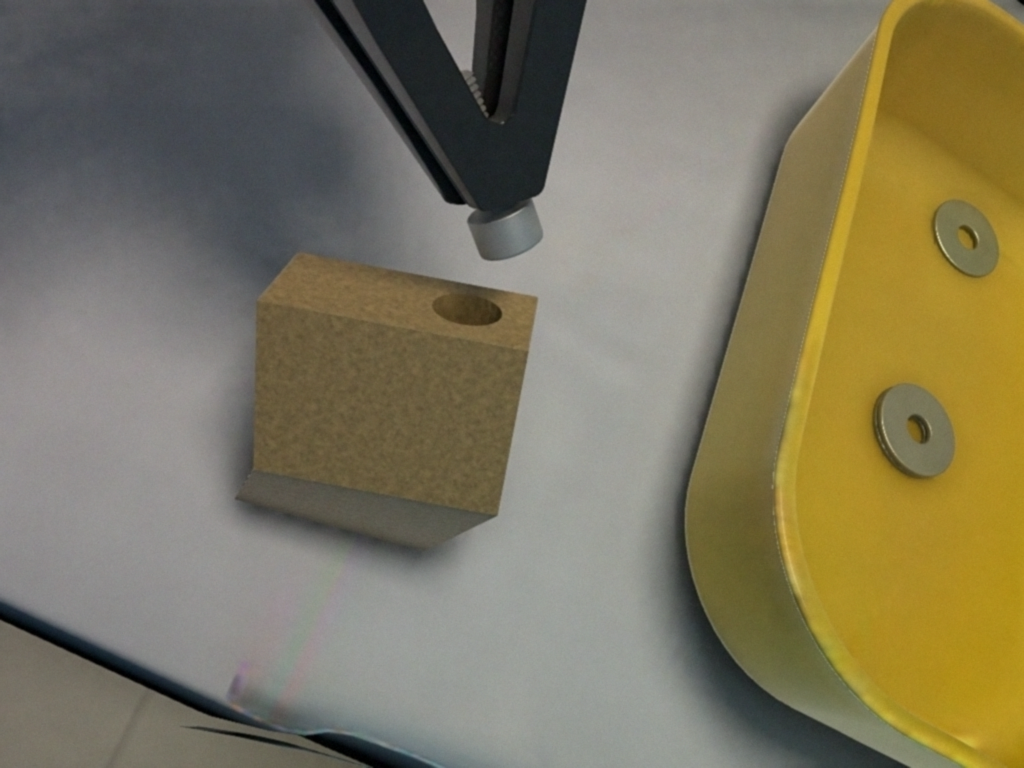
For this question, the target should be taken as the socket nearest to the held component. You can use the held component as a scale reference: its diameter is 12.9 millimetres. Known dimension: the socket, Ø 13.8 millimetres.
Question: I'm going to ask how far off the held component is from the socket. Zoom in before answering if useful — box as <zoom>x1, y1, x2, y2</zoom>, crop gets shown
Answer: <zoom>410, 160, 620, 370</zoom>
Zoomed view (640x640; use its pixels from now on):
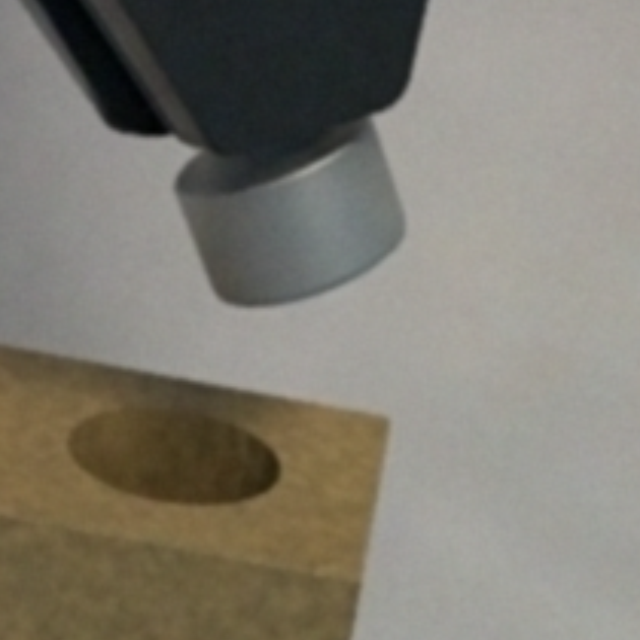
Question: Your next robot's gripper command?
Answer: Swing the held component's back end 28 degrees to the right, pivoting on its leading end. Move the held component 6.7 mm to the left and 2.7 mm nearer to the camera. Then slide it straight in.
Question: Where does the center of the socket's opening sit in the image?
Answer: (174, 455)
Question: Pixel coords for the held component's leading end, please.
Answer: (312, 263)
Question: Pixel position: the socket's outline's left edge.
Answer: (67, 437)
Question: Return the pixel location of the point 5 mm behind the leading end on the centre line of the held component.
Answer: (286, 191)
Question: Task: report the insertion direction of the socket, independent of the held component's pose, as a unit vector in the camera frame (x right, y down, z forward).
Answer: [-0.16, 0.86, 0.49]
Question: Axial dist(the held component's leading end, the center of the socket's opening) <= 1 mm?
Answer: No
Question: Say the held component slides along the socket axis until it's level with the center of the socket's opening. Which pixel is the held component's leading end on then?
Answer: (280, 454)
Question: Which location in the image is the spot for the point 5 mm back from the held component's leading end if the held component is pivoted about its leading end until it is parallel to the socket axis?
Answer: (325, 188)
